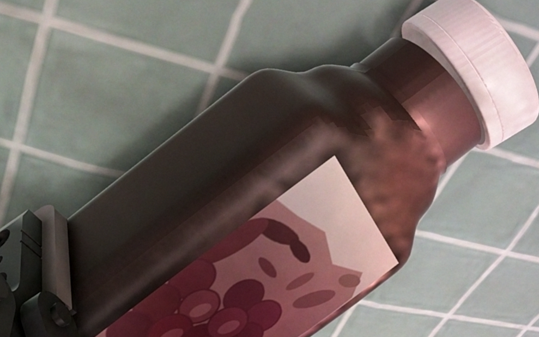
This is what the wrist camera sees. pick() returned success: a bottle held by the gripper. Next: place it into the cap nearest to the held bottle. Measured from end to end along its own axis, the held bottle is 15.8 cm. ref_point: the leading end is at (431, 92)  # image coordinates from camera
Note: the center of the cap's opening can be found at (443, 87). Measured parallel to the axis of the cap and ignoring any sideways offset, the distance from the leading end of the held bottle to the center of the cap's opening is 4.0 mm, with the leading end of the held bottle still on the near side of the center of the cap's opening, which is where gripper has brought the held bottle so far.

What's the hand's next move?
Swing the bottle's tail end 6 degrees up in the image and 8 degrees away from the camera, pivoting on its leading end. Move the bottle 3.6 mm away from the camera. Then push it straight in.
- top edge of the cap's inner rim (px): (406, 29)
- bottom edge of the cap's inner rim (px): (481, 145)
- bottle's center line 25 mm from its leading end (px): (355, 151)
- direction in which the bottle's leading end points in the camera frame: [0.79, -0.61, -0.08]
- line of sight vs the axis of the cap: 78 degrees
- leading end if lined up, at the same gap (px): (430, 95)
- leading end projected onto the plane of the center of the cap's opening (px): (445, 84)
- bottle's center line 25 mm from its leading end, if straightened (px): (348, 144)
